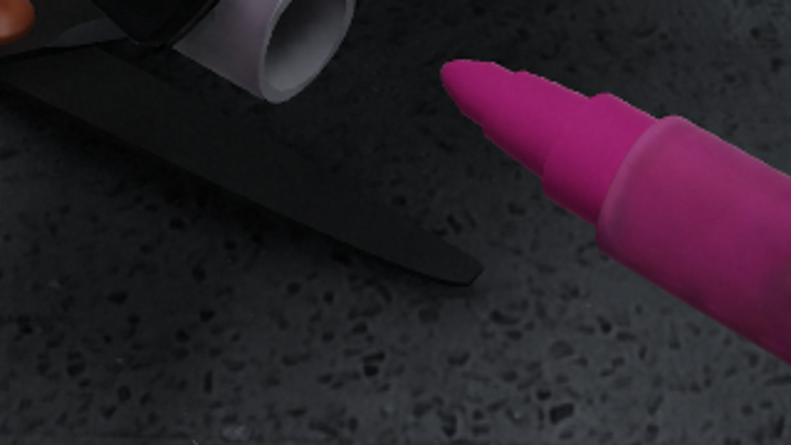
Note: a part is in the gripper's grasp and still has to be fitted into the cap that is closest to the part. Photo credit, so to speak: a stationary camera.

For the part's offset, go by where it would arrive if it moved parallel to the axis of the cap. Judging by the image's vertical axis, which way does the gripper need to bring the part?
Down
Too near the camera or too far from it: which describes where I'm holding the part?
Too near the camera.
